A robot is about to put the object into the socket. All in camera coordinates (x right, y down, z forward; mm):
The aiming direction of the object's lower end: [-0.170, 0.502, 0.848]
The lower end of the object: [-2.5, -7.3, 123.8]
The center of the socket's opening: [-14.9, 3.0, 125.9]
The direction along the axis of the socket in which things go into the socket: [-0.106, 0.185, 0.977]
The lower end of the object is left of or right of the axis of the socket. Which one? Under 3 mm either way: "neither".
Right
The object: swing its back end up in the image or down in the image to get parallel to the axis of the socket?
Down
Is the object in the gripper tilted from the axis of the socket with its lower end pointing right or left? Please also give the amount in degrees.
Left, 4°
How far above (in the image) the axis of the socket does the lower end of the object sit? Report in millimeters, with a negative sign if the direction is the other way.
9.8
